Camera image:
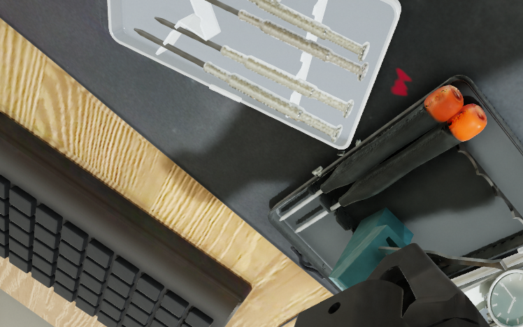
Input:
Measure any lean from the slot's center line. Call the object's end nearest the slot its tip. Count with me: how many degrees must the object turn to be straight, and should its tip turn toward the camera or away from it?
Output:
14 degrees, away from the camera.

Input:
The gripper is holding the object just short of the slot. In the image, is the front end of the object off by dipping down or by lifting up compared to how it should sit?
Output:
up

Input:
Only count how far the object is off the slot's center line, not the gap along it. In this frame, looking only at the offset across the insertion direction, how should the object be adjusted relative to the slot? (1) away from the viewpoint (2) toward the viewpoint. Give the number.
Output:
1

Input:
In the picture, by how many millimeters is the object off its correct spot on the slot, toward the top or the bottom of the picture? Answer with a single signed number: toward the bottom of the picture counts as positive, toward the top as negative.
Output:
+3 mm

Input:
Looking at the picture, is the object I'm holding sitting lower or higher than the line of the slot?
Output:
lower

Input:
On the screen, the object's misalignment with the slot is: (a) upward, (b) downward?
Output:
(b) downward
